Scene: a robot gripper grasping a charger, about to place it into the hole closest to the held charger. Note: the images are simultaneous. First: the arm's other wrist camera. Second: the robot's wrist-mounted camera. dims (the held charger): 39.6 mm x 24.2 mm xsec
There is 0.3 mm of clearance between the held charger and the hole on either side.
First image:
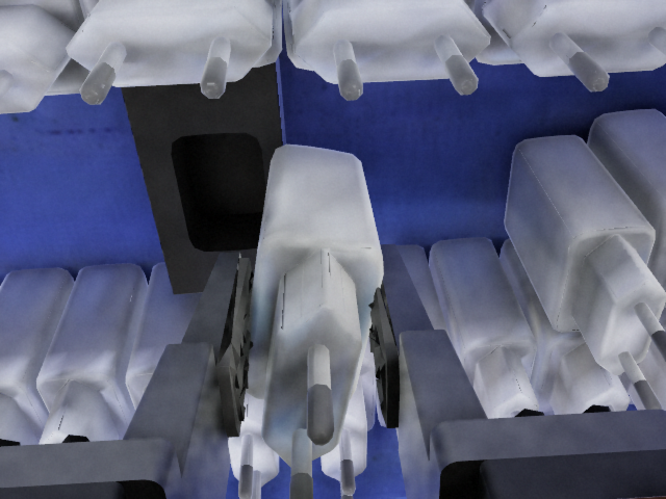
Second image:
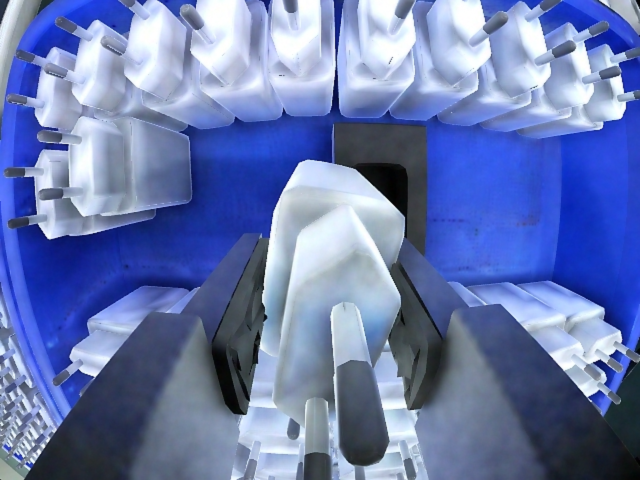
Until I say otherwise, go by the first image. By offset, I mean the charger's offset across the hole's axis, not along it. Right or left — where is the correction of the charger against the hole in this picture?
Left
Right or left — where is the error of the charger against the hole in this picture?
Right
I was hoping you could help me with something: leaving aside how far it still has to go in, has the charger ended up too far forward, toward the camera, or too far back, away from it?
forward
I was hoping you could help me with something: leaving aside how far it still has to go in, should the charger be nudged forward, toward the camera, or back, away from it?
back
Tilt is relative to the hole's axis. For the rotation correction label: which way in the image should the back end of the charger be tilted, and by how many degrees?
Right, 3°
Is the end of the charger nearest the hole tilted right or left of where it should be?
right
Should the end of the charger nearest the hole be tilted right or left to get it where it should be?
left
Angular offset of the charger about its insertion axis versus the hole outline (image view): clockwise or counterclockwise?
clockwise
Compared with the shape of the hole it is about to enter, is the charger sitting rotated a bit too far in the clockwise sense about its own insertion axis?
Yes
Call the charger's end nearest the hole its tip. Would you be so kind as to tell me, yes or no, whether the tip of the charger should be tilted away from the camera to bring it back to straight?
No
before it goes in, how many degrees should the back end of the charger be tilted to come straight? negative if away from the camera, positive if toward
-10°
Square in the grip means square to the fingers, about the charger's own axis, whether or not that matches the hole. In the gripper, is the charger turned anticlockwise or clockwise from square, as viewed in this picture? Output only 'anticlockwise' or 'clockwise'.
clockwise
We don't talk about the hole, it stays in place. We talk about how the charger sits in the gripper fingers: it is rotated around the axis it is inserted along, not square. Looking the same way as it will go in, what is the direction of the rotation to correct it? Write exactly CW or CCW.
CCW
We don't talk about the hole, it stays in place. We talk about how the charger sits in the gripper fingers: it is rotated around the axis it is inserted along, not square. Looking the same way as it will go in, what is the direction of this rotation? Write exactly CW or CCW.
CW
